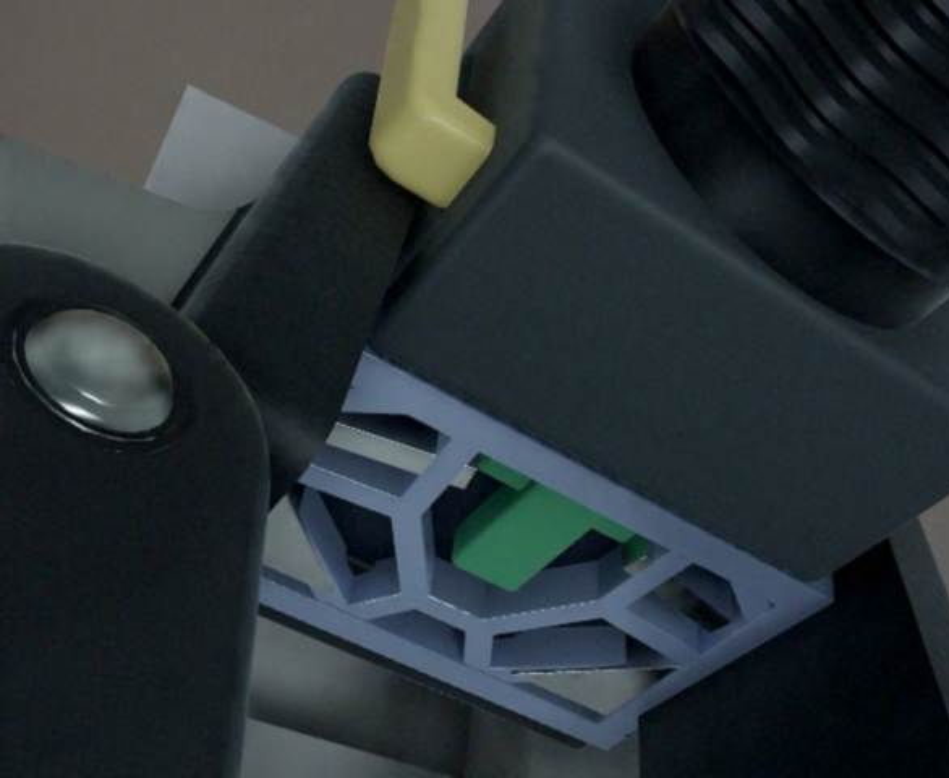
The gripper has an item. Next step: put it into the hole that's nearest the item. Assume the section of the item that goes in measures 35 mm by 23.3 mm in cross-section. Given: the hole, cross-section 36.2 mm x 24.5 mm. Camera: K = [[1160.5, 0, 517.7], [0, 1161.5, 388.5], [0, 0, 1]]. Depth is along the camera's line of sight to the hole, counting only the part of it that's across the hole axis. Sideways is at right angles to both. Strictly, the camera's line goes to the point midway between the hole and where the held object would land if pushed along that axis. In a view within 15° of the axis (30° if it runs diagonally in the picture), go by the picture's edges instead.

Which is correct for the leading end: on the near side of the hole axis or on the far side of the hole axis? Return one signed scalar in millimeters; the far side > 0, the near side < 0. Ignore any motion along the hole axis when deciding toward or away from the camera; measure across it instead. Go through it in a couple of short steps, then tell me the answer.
Leading end at (396, 545), hole at (347, 592)
Gap along the axis ≈ 9.9 mm
Pushed straight in, it lands at (344, 595)
Its miss has a component of 4.6 px to the near side
Scale that way ≈ 10.72 px/mm
Offset = 4.6 / 10.72 = 0.4 mm
=> -0.4

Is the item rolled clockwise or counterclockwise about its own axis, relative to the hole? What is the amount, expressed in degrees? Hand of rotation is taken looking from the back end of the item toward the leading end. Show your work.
Across its leading end, its midline runs from (180, 444) to (583, 632)
Matched to the hole, that would run from (177, 454) to (583, 622)
So it's rolled about 3° clockwise
=> 3 degrees clockwise

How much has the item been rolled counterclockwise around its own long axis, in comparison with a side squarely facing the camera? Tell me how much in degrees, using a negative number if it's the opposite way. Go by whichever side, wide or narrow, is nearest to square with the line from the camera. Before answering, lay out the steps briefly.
Across its leading end, its midline runs from (180, 444) to (583, 632)
Square to the camera, that would run from (235, 377) to (559, 715)
So it's rolled about 28° counterclockwise
=> +28

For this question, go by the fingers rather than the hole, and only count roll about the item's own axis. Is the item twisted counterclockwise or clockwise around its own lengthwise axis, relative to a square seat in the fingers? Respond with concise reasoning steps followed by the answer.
Across its leading end, its midline runs from (180, 444) to (583, 632)
Square in the fingers, that would run from (192, 420) to (581, 658)
So it's rolled about 8° counterclockwise
=> counterclockwise

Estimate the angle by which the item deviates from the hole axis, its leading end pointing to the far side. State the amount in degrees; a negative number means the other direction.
-9

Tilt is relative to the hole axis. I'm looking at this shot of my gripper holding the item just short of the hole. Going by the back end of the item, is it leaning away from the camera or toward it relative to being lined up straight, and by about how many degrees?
Away from the camera, 9°

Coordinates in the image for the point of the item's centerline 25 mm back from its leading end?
(600, 347)

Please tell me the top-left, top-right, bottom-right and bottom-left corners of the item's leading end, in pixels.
(219, 341), (586, 528), (580, 757), (133, 569)

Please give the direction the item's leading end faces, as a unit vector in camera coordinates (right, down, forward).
[-0.57, 0.57, 0.59]

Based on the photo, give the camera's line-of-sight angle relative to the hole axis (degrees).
32

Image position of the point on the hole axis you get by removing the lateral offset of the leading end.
(399, 542)
